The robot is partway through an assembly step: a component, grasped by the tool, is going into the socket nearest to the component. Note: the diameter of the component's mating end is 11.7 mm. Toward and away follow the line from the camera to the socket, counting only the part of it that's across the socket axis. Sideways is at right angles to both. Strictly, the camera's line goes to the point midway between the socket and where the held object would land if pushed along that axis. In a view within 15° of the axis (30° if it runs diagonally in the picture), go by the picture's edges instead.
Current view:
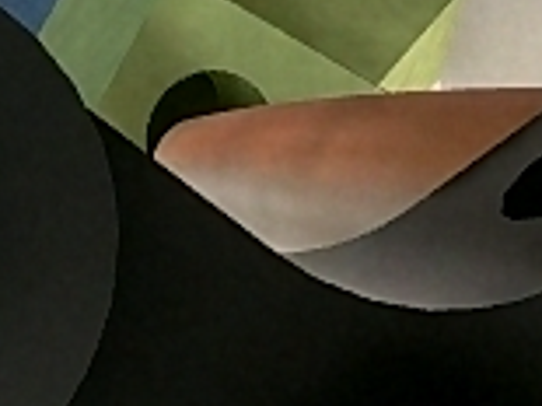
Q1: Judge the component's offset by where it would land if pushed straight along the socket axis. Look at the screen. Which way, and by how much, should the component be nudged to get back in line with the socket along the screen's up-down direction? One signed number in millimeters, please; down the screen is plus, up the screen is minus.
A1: -3.2 mm
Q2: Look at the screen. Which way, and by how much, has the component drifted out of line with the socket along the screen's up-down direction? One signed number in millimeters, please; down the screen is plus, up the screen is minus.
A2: +3.2 mm
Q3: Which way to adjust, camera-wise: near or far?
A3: Far.
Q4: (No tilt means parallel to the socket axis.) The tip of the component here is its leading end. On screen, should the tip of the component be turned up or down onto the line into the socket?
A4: up
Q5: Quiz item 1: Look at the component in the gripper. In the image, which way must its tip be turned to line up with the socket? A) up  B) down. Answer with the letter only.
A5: A
